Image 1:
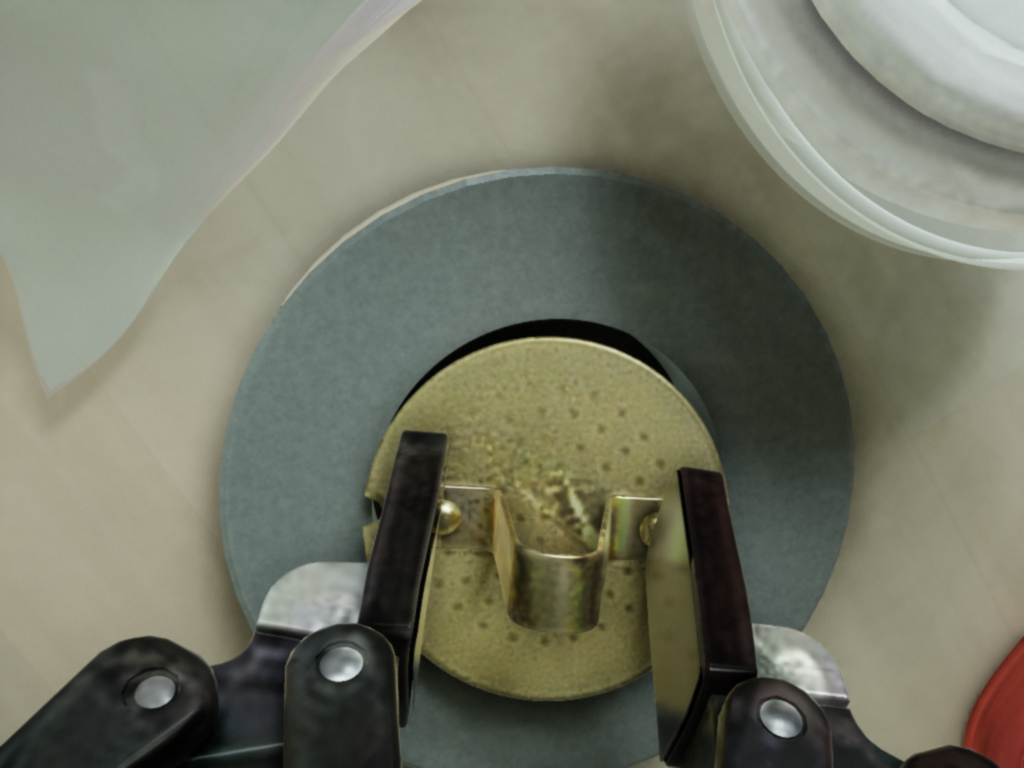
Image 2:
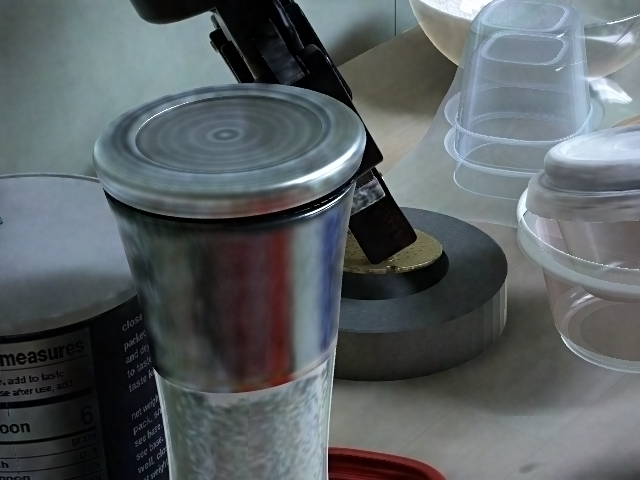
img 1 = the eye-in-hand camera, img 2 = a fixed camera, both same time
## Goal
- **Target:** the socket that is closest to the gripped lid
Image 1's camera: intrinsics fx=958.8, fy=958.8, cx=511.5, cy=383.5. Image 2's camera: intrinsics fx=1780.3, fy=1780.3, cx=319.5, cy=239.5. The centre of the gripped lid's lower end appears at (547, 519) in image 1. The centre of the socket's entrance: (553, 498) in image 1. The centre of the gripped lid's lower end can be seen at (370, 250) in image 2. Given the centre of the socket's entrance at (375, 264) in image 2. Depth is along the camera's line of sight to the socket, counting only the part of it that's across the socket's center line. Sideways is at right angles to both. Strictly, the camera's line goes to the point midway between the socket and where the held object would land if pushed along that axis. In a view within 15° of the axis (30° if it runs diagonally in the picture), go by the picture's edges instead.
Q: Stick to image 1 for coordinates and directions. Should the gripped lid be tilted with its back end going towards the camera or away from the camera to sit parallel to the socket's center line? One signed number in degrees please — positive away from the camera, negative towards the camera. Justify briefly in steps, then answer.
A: If it were straight, the gripped lid would be seen about 23° from end-on
It's seen about 14° from end-on
Its back end leans 23 - 14 = 9° towards the camera, so its leading end points away from the camera
=> 9
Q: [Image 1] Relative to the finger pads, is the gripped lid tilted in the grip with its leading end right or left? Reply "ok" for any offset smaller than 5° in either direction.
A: ok
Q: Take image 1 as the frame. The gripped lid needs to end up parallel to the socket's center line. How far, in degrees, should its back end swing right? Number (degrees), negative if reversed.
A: 3
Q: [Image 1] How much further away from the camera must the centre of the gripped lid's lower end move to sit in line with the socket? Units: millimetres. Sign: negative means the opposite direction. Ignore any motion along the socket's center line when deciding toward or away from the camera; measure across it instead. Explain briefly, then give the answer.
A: Image 1: leading end at (547, 519), socket at (553, 498)
Image 2: leading end at (370, 250), socket at (375, 264)
Let g be the gap along the axis, d the offset away from image 1's camera, and s the offset to the right in image 1
s ≈ -2.6 mm
In image 1 it looks 2.3 mm out along the axis: 0.37 g + 0.93 d + 0.02 s = 2.3
In image 2 it looks 5.5 mm out along the axis: 0.88 g - 0.37 d - 0.3 s = 5.5
Solving: g = 5.5 mm, d = 0.3 mm
=> -0.3
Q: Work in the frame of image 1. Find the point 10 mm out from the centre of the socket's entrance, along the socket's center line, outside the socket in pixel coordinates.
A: (566, 518)
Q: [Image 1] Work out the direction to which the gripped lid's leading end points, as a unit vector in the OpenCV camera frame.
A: [-0.03, -0.09, 1.00]
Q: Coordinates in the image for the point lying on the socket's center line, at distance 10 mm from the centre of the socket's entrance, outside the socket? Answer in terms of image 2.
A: (375, 242)
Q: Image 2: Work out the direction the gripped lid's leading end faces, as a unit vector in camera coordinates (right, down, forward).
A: [-0.04, 0.94, 0.33]
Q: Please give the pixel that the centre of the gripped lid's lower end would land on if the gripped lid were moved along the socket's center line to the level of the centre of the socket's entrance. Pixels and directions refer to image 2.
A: (370, 262)
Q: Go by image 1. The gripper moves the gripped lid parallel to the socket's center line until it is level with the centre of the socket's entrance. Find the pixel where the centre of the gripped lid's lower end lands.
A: (541, 507)
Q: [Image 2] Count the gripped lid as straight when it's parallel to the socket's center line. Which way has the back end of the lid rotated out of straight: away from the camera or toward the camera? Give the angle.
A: Away from the camera, 9°
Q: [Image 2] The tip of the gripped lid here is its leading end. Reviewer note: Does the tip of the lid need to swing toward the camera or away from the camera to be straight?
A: The tip needs to swing 9° away from the camera.
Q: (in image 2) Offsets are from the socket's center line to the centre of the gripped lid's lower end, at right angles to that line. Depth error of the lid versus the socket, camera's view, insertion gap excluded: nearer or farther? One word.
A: farther
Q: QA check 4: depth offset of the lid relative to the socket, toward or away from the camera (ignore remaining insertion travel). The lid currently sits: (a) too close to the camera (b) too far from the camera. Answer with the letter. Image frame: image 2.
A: b
